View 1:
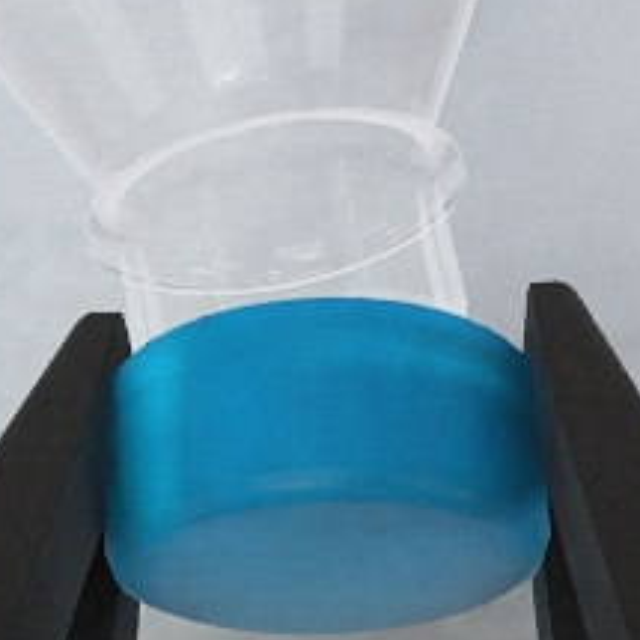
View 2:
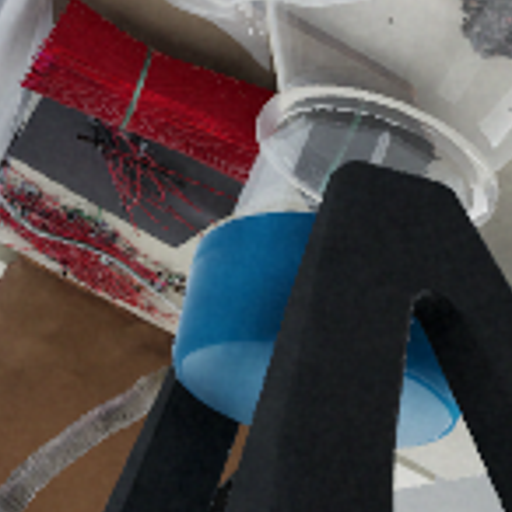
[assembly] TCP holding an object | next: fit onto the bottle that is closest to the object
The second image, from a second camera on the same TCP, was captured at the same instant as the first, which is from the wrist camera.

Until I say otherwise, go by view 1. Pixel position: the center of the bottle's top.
(307, 358)

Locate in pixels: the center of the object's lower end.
(323, 395)

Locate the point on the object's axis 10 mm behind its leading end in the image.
(327, 519)

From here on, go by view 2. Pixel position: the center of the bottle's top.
(339, 255)

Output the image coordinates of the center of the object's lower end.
(329, 280)

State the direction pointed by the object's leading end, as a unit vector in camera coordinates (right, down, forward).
[0.21, -0.75, 0.63]

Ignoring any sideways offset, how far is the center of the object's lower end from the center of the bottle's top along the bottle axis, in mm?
3.2 mm

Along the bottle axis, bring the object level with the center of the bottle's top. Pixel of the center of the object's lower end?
(338, 256)

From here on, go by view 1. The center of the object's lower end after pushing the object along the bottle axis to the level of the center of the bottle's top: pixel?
(315, 356)

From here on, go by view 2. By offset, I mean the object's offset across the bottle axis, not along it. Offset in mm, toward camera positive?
-0.6 mm

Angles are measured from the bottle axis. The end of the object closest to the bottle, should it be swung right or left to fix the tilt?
It should be swung right.

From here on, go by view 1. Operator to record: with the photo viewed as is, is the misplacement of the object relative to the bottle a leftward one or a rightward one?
Rightward
